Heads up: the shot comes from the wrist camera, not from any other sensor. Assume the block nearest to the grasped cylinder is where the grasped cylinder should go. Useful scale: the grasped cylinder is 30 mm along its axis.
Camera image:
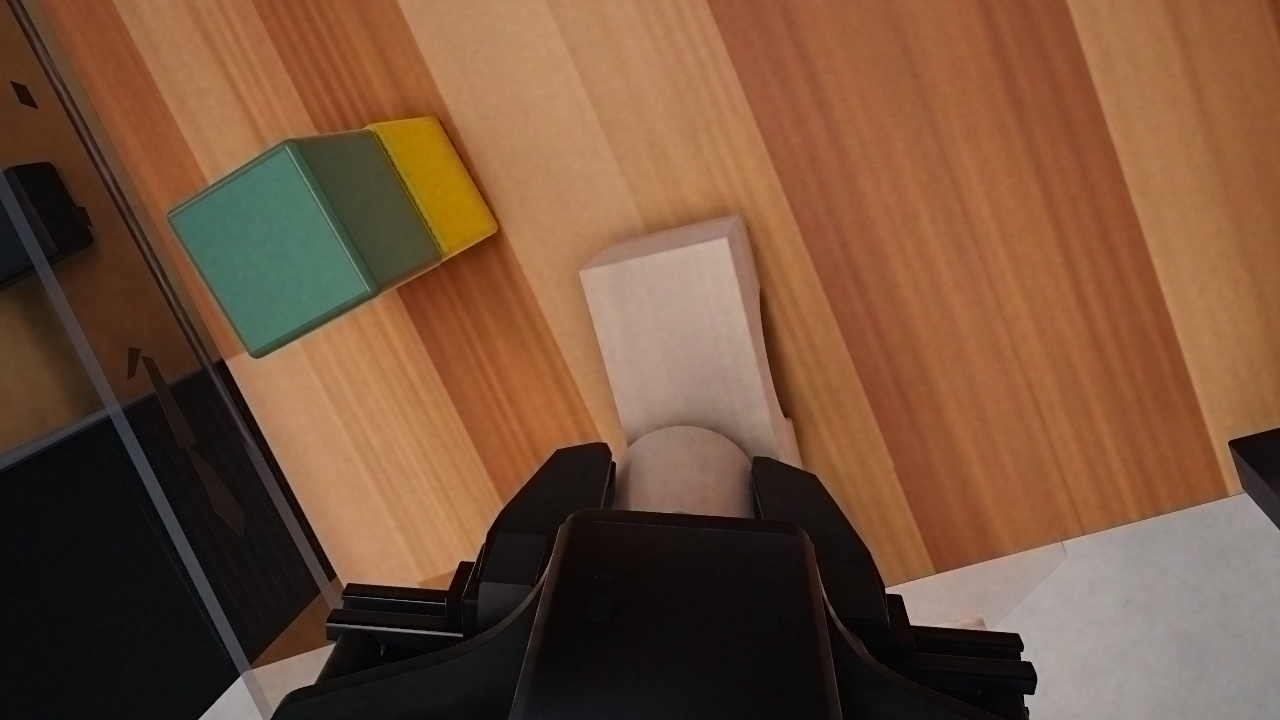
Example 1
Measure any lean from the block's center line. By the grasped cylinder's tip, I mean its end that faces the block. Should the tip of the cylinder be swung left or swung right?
It should be swung right.

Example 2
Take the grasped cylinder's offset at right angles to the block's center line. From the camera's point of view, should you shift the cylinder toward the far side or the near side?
The near side

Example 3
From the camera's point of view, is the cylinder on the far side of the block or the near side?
The far side

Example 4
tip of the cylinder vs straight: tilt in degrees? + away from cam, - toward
-3°

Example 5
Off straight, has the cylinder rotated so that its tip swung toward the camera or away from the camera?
Toward the camera

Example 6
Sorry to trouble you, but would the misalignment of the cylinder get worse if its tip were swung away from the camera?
No
